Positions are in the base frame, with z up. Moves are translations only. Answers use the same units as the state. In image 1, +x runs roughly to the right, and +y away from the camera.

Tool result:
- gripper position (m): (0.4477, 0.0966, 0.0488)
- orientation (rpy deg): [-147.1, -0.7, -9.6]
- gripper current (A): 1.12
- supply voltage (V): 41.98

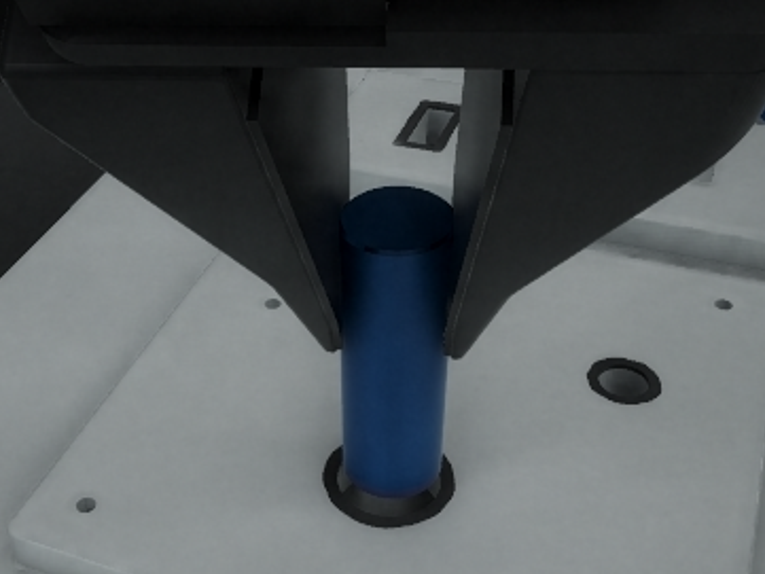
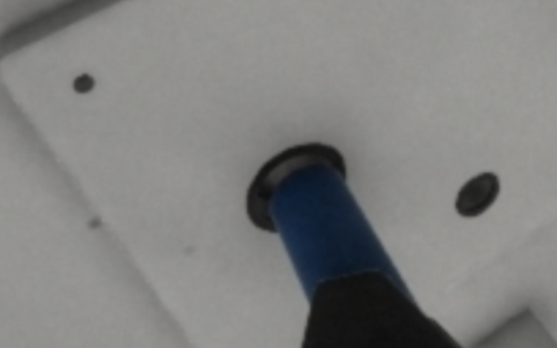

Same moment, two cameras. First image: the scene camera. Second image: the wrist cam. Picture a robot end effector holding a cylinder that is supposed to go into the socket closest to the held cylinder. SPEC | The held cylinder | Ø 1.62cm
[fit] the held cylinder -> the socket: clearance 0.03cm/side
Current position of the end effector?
(0.4477, 0.0966, 0.0488)

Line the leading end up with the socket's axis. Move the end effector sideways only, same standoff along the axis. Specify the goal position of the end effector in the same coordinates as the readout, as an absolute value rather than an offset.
(0.4472, 0.0958, 0.0488)
